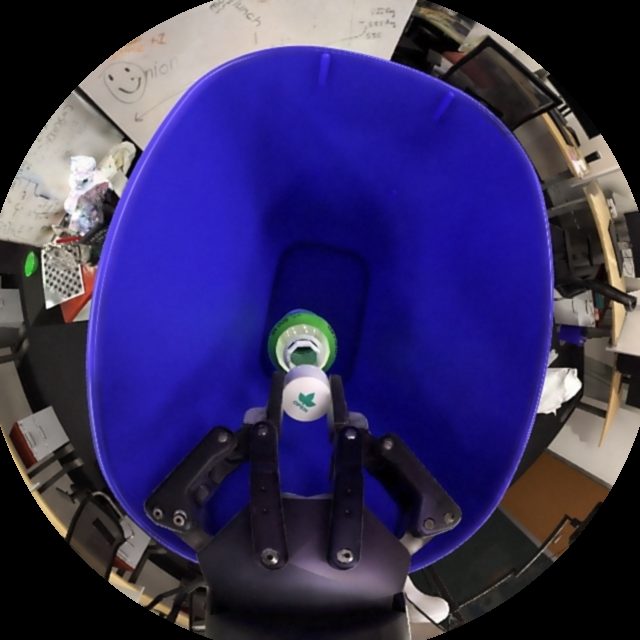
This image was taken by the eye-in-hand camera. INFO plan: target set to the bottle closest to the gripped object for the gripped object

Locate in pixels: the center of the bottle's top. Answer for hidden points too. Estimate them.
(304, 360)
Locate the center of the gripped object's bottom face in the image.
(305, 385)
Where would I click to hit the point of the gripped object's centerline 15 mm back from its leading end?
(306, 396)
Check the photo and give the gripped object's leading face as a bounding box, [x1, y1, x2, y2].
[283, 364, 328, 405]
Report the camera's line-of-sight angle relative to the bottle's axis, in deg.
13 degrees
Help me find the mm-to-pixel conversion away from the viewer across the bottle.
1.4
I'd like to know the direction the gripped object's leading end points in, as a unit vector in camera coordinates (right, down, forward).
[-0.07, -0.15, 0.99]
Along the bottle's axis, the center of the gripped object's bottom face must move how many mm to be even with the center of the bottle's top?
Hard to tell from nearly end-on: probably 5 to 23 mm. A look from the side would help.
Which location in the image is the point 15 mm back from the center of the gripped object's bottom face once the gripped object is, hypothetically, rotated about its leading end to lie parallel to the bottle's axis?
(306, 394)
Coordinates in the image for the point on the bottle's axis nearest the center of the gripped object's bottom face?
(304, 365)
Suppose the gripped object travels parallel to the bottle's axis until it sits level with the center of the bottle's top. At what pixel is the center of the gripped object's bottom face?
(305, 379)
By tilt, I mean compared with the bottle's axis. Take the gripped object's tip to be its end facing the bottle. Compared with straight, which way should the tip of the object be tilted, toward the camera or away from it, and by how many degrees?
Away from the camera, 5°
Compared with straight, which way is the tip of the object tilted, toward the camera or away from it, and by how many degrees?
Toward the camera, 5°
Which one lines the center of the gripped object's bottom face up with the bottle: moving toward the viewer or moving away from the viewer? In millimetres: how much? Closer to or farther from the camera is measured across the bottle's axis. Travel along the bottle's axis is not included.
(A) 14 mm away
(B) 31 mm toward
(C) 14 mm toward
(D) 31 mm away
C
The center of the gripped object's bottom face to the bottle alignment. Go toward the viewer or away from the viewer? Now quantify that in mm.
toward, 14 mm
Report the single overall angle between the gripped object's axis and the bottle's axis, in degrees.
5 degrees
